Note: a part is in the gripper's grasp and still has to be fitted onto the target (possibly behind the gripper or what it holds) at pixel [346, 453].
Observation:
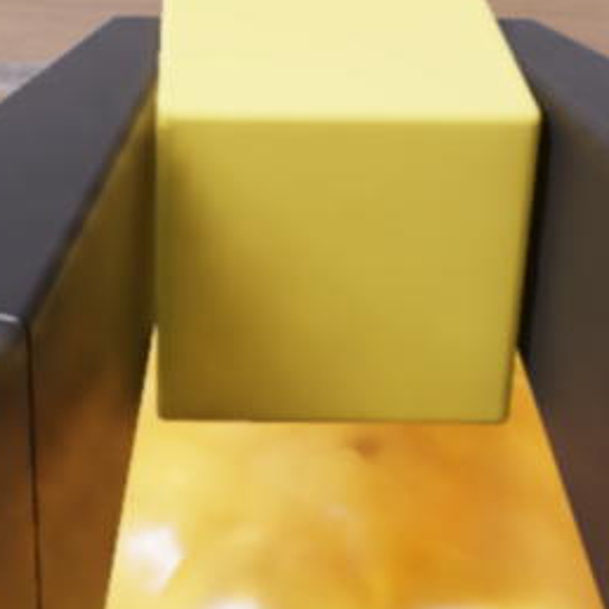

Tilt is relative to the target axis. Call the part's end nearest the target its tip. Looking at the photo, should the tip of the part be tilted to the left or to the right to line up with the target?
To the right.
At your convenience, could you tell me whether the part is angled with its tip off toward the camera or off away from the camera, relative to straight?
Toward
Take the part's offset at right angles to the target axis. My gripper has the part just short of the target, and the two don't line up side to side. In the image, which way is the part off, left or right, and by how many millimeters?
Left, 1.7 mm
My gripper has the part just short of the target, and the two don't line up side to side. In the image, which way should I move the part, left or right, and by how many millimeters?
Right, 1.7 mm
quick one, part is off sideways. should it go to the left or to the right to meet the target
to the right
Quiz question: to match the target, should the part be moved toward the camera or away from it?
Away from it
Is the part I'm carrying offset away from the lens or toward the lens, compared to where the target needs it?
It's offset toward the lens.
